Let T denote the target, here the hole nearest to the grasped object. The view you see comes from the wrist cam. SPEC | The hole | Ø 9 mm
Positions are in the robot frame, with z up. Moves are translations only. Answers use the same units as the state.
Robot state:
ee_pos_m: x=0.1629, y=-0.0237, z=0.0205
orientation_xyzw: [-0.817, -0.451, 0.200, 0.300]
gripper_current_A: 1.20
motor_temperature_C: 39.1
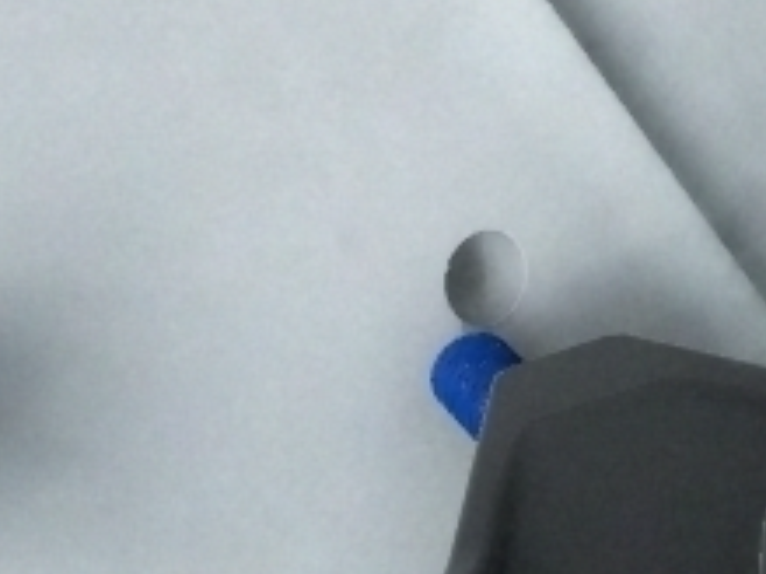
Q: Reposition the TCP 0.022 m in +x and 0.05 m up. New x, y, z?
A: x=0.1849, y=-0.0237, z=0.0705
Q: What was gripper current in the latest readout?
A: 1.20 A
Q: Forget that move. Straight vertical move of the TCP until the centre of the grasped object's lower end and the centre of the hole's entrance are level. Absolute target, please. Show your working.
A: Now at x=0.1629, y=-0.0237, z=0.0205
Move by x=0.0000, y=0.0000, z=-0.0045
x: 0.1629 + 0.0000 = 0.1629
y: -0.0237 + 0.0000 = -0.0237
z: 0.0205 - 0.0045 = 0.0160
=> x=0.1629, y=-0.0237, z=0.0160
